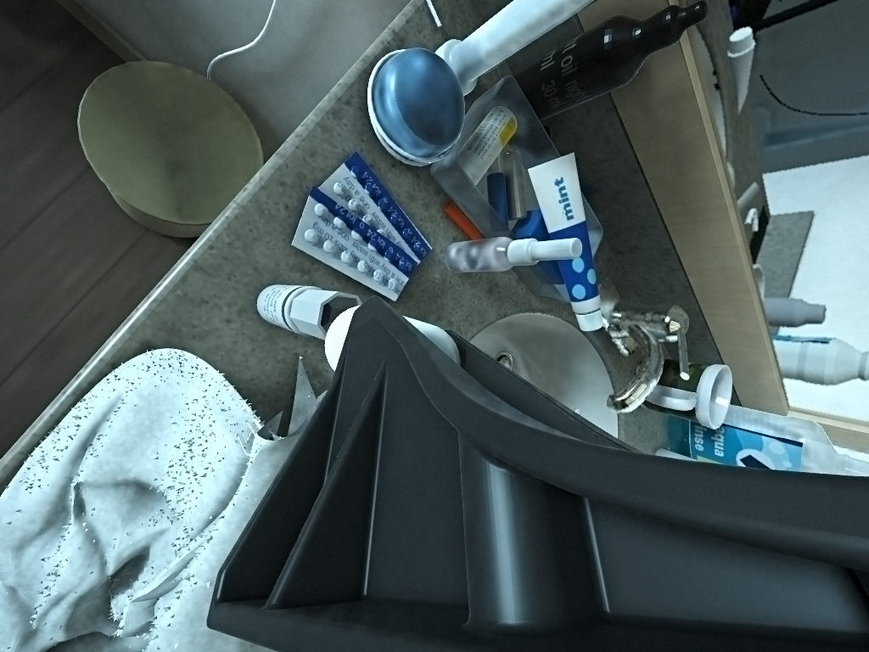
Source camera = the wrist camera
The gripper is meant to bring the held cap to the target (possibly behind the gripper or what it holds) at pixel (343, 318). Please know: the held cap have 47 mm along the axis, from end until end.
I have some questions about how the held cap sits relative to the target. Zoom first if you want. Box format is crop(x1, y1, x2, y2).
crop(260, 230, 440, 410)
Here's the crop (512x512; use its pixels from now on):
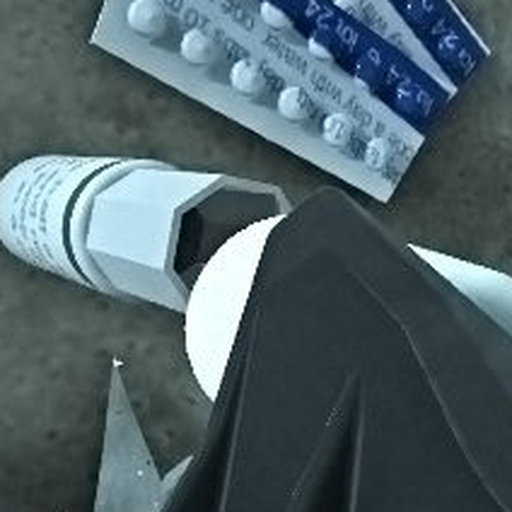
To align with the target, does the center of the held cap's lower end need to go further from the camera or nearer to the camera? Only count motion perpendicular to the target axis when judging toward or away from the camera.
further
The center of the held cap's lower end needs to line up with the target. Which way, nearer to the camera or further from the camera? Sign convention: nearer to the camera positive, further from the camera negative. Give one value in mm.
-1.6
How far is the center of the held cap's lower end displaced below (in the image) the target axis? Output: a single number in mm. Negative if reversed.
7.9
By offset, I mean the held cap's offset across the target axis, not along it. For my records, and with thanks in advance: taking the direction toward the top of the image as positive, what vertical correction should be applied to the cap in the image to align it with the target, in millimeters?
+7.9 mm
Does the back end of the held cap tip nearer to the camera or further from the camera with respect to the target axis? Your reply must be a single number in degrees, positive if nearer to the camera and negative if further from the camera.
0.7
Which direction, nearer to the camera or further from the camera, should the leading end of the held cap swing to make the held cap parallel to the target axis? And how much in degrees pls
0.7° nearer
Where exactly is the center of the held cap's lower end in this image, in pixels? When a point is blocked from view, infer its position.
(287,318)
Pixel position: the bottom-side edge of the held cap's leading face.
(255,419)
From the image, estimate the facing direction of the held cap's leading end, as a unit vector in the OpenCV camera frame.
[-0.56, -0.18, 0.81]
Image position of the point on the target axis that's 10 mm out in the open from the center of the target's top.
(264,256)
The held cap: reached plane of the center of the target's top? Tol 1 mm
no
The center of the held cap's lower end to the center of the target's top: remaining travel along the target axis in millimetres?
26.3 mm
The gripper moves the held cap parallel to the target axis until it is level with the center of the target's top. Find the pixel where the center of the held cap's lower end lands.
(216,296)
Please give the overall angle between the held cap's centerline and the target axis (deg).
4.8
